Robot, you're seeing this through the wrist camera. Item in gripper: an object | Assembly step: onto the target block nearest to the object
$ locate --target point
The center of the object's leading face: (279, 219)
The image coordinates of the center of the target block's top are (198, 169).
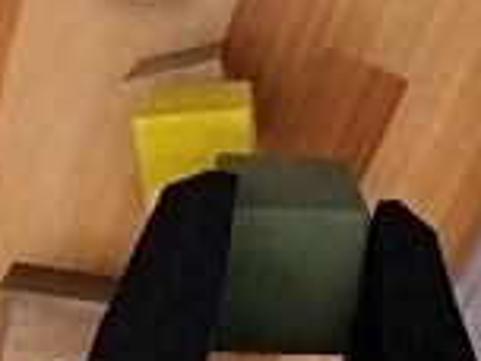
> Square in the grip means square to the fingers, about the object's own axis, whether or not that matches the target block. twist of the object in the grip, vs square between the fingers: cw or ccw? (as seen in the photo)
ccw

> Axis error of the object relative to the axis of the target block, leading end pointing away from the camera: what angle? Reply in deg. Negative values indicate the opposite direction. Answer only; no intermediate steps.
0

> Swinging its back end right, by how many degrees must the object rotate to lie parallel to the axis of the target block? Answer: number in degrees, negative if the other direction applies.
0

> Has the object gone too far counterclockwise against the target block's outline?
No

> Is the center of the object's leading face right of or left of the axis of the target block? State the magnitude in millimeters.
Right, 18 mm

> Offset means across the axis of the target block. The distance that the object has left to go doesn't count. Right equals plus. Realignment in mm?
-18 mm

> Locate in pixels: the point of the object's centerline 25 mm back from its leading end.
(282, 280)

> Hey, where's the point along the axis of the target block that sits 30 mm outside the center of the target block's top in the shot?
(187, 221)

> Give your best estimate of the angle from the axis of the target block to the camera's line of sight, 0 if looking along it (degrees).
21 deg

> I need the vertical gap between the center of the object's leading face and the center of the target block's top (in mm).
31 mm

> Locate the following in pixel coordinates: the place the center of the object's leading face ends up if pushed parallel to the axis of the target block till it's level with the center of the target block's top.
(275, 167)

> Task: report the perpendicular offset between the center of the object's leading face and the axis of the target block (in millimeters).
18 mm
